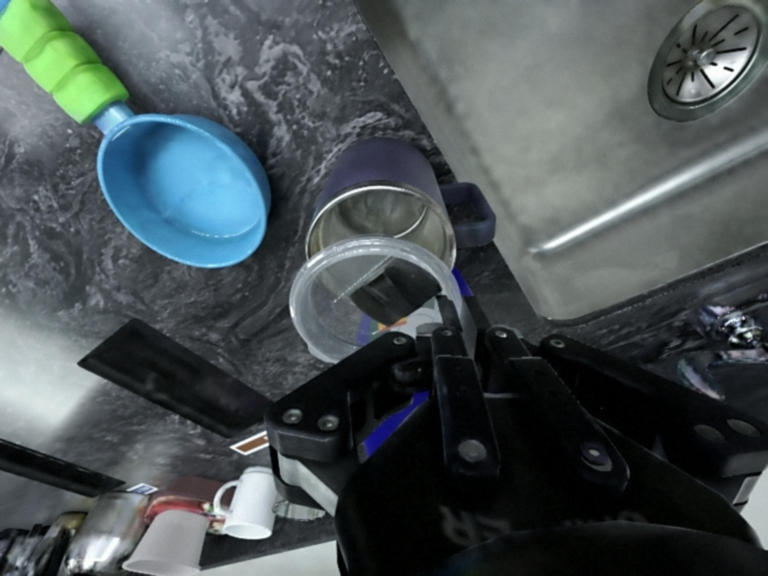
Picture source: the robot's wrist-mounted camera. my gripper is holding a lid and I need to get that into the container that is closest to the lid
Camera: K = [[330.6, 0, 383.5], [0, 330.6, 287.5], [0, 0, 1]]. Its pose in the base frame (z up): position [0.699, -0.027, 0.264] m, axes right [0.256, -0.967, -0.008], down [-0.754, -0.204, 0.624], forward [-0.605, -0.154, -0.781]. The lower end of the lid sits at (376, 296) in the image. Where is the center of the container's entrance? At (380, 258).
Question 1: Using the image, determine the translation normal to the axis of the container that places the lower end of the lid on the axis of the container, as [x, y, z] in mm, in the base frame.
[9.0, 0.3, 0.0]
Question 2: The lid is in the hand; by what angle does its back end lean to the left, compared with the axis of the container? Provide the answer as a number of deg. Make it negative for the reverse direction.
0
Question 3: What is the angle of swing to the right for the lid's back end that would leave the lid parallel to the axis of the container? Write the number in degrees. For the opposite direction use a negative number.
0
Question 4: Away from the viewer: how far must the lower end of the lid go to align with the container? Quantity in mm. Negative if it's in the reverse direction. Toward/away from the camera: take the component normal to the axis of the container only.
-8.8
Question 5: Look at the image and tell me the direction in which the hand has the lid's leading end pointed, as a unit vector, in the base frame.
[-0.03, -0.01, -1.00]
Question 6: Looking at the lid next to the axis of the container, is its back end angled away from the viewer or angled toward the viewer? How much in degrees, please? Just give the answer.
2° toward
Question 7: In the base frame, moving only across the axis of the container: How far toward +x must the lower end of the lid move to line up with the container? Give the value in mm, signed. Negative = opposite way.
9.0
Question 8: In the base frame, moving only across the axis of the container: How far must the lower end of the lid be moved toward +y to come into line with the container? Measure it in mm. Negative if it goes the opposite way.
0.3
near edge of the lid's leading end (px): (378, 233)
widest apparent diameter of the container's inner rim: 140 px
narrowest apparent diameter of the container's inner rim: 117 px
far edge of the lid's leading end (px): (374, 345)
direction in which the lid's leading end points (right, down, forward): [0.01, -0.60, 0.80]
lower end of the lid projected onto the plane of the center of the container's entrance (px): (377, 270)
